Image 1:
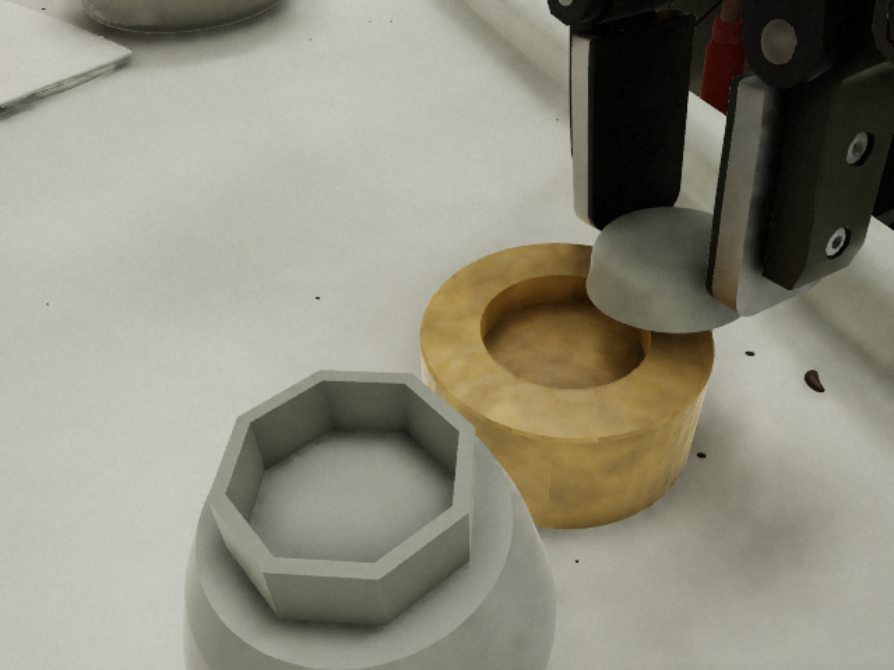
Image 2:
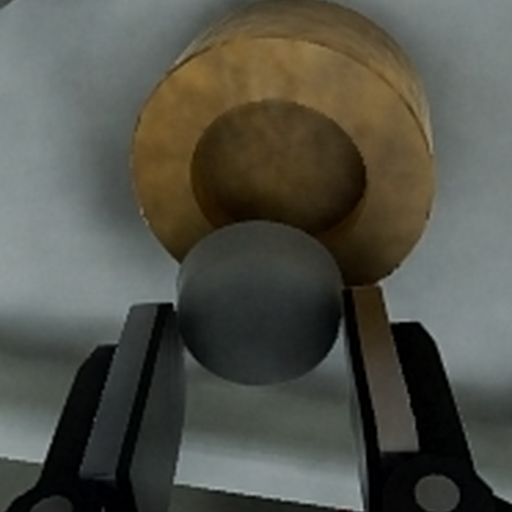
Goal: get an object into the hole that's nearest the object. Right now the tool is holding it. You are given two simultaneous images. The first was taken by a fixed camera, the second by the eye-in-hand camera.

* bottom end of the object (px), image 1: [668, 285]
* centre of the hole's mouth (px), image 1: [564, 327]
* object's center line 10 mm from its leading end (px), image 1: [672, 237]
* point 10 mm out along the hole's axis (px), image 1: [568, 285]
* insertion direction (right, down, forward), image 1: [0.03, 0.73, 0.68]
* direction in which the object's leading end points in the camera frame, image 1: [0.08, 0.81, 0.58]
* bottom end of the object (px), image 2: [259, 292]
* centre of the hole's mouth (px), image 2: [277, 182]
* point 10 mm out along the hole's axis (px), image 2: [268, 212]
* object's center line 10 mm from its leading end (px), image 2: [258, 330]
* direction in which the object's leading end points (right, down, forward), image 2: [0.03, -0.39, 0.92]
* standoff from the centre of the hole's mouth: 5 mm
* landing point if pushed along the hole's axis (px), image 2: [263, 278]
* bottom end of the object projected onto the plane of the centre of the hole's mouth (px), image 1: [664, 304]
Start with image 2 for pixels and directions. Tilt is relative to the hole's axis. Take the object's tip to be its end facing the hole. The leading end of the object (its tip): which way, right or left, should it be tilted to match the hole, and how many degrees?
Right, 7.8°
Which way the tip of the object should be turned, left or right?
It should be turned to the right.
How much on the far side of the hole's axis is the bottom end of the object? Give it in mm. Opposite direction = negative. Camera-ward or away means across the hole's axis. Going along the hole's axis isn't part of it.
20
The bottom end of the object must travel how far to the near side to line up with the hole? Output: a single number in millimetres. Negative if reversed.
20
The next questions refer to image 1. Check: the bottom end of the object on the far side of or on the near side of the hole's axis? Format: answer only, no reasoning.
far side
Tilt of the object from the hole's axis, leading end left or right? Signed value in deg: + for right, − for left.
4.6
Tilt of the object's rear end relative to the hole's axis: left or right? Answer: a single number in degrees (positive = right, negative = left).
-4.6
